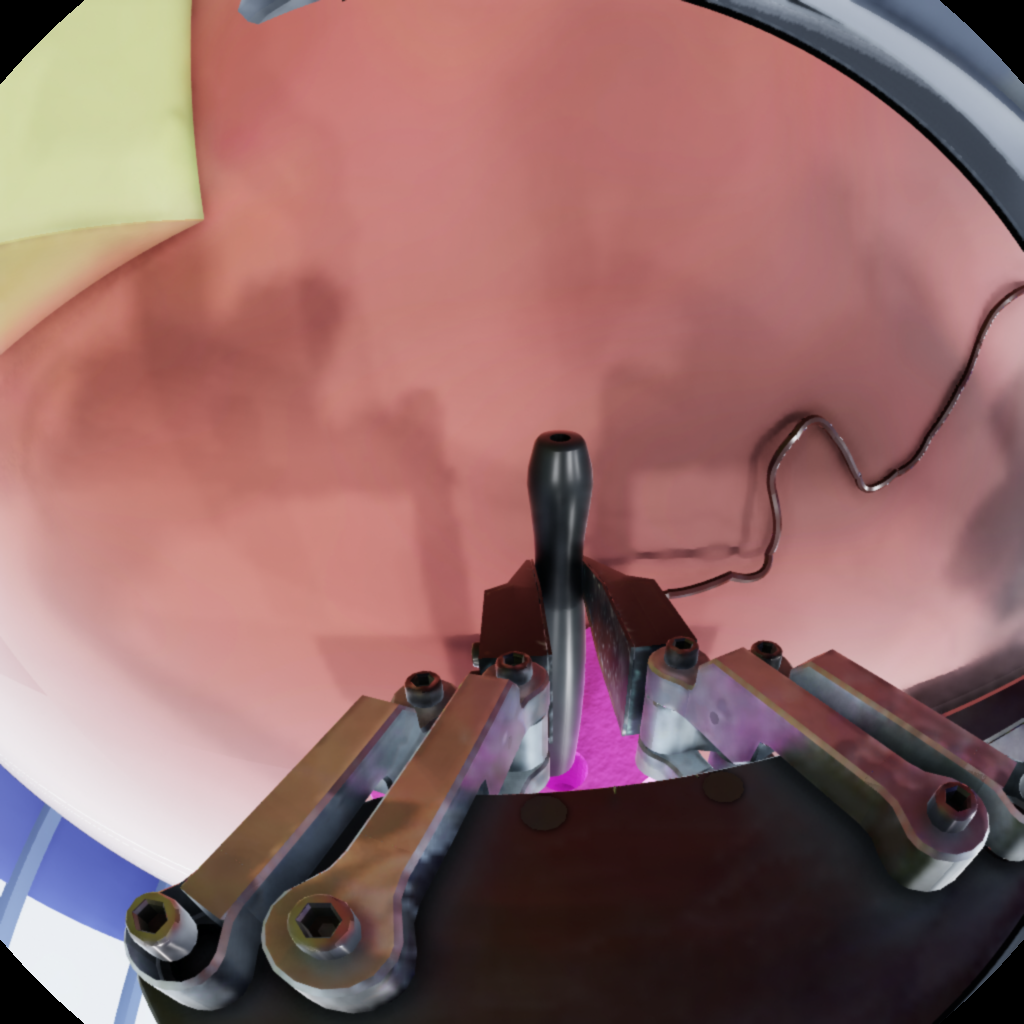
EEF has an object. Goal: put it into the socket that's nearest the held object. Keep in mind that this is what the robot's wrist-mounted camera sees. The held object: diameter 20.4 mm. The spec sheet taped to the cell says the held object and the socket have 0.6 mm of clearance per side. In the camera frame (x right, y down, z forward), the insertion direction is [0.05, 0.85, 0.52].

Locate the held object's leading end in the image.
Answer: x=551, y=757
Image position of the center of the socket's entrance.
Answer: x=562, y=769
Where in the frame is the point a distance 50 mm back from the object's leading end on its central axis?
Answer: x=554, y=692
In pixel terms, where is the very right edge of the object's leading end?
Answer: x=574, y=758
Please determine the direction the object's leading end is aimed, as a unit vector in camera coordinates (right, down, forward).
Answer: [0.05, 0.85, 0.52]
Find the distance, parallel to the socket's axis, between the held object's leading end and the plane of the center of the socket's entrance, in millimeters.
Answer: 3.5 mm
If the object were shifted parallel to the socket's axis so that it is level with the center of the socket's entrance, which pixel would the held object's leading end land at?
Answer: x=551, y=761
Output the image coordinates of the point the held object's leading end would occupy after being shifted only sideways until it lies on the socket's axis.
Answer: x=563, y=765
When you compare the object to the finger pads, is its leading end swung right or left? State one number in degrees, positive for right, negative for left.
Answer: 0
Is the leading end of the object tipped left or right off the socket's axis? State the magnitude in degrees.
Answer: 0 degrees
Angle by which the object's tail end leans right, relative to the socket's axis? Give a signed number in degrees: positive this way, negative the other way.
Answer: 0
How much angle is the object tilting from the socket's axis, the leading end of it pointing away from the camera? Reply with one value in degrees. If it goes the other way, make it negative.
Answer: 0
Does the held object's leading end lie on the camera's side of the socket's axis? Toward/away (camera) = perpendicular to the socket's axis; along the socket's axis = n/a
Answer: no
